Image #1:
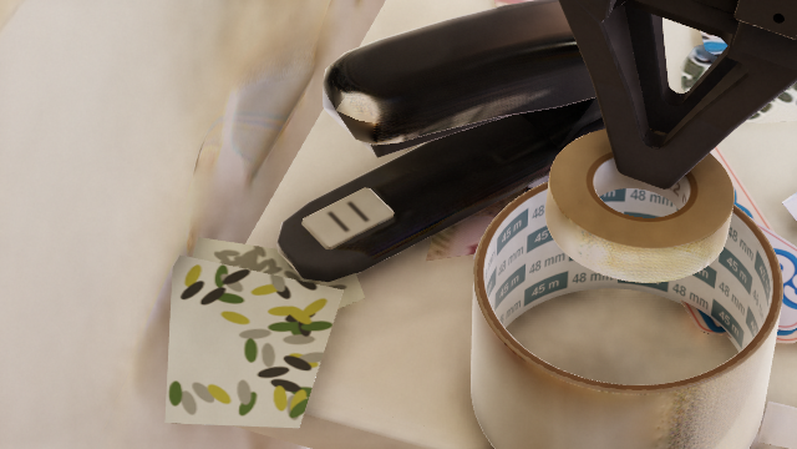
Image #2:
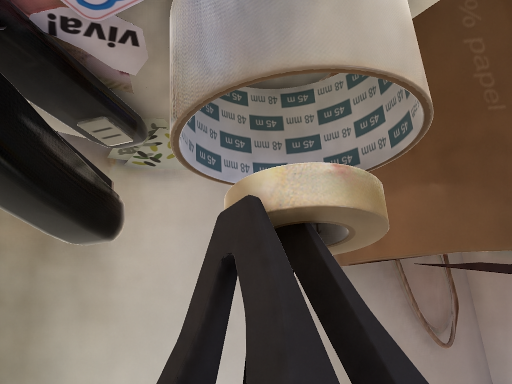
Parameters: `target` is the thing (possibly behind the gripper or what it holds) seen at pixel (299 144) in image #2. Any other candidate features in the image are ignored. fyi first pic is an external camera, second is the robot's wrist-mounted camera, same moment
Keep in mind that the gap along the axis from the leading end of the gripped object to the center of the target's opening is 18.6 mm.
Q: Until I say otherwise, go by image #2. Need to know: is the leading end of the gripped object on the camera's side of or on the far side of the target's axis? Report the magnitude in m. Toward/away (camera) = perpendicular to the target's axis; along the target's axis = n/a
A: 0.0016 m to the camera's side
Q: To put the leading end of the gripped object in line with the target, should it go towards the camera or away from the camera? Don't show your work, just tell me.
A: Away
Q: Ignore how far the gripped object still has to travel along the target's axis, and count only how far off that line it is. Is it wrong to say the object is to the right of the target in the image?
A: Yes
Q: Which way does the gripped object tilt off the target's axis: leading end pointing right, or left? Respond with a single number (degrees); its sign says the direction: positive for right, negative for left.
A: 2
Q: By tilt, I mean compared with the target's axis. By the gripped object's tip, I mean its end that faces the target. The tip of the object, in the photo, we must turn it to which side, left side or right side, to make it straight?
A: left
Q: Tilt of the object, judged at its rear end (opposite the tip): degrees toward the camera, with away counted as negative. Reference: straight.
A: 4°
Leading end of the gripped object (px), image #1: (636, 220)
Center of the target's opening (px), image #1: (627, 274)
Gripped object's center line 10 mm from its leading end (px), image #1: (640, 191)
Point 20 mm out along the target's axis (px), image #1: (633, 221)
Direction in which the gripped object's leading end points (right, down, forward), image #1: [-0.05, 0.74, 0.67]
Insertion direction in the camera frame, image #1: [0.01, 0.70, 0.71]
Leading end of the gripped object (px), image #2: (302, 198)
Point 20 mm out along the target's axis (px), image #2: (306, 204)
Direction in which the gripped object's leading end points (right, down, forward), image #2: [-0.03, -0.91, 0.41]
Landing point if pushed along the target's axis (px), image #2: (296, 143)
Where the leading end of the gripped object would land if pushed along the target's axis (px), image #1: (631, 270)
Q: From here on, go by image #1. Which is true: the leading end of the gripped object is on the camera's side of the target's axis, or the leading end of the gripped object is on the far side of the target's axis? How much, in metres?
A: 0.0016 m to the far side
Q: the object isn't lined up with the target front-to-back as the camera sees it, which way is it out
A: back, away from the camera
